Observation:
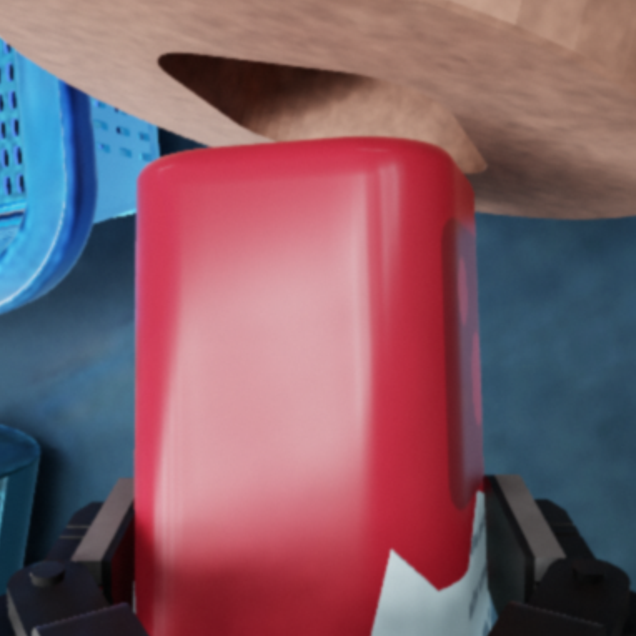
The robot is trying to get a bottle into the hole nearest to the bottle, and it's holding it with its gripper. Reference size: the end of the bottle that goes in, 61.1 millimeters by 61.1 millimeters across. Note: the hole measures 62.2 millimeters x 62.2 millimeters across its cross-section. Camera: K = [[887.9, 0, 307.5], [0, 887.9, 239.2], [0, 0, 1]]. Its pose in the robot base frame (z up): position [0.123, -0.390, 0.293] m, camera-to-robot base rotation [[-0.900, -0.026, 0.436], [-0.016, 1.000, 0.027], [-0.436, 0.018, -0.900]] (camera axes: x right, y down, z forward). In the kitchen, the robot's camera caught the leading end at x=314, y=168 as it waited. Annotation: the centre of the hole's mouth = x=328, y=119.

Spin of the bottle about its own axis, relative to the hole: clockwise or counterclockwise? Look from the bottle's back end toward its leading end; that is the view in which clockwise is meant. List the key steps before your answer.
Across its leading end, its midline runs from x=184, y=177 to x=456, y=158
Matched to the hole, that would run from x=191, y=180 to x=453, y=155
So it's rolled about 6° clockwise
Answer: clockwise

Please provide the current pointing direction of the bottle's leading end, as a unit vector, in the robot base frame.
[0.09, -0.99, -0.11]

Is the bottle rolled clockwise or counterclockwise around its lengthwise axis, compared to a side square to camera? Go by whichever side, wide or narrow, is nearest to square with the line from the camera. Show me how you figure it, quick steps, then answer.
Across its leading end, its midline runs from x=184, y=177 to x=456, y=158
Square to the camera, that would run from x=172, y=170 to x=456, y=165
So it's rolled about 16° counterclockwise
Answer: counterclockwise

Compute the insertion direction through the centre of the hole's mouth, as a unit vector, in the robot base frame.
[-0.16, -0.96, -0.23]

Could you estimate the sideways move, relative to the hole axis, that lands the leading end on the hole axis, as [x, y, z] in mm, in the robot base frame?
[1.8, 0.6, -3.7]

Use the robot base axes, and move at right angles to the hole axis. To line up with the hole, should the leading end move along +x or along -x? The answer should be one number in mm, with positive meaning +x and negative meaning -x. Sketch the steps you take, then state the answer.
Move right ≈ 0.1 mm, along [-0.87, 0.25, -0.43]
Move farther from the camera ≈ 4.1 mm, along [0.47, 0.13, -0.87]
x: 0.1 × -0.87 + 4.1 × 0.47 = 1.8 mm
Answer: 1.8

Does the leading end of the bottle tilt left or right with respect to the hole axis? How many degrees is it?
16° left

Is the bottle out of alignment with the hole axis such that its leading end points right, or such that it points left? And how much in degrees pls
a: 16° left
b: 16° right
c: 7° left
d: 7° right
a

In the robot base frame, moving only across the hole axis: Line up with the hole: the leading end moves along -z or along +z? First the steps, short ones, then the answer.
Move right ≈ 0.1 mm, along [-0.87, 0.25, -0.43]
Move farther from the camera ≈ 4.1 mm, along [0.47, 0.13, -0.87]
z: 0.1 × -0.43 + 4.1 × -0.87 = -3.6 mm
Answer: -z

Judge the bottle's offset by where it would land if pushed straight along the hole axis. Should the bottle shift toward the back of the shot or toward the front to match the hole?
Toward the back
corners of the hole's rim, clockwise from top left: x=126, y=45, x=430, y=82, x=499, y=181, x=262, y=142
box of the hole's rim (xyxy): [126, 45, 499, 181]
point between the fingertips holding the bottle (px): x=319, y=521
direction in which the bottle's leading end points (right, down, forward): [-0.02, -0.99, 0.11]
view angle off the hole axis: 76°
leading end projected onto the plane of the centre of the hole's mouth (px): x=328, y=114
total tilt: 16°
